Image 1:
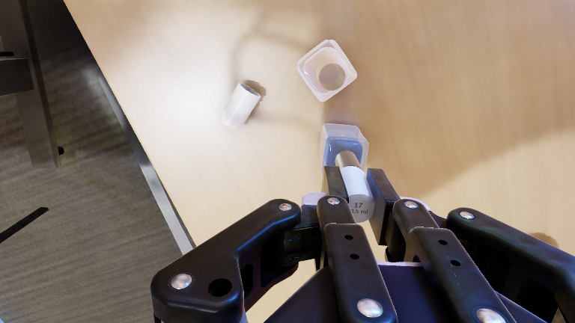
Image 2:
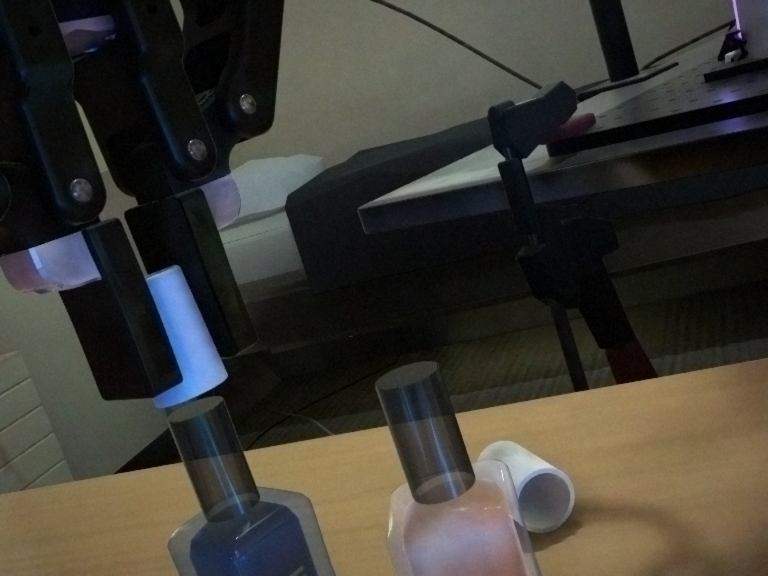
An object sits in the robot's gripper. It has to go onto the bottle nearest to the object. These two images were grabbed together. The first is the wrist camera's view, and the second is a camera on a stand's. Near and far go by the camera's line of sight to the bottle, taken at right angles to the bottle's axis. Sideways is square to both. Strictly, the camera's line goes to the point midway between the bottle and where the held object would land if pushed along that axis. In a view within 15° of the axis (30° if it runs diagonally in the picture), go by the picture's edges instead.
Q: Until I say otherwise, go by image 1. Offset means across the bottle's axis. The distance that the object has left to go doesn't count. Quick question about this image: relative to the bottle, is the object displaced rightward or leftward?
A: It's displaced leftward.

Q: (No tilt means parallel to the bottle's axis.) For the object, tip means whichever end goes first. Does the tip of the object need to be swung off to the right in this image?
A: No.

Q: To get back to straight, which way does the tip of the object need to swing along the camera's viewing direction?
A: Away from the camera

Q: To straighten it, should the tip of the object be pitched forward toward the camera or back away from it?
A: The tip should be pitched back away from the camera.

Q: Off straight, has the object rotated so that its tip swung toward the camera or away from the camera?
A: Toward the camera
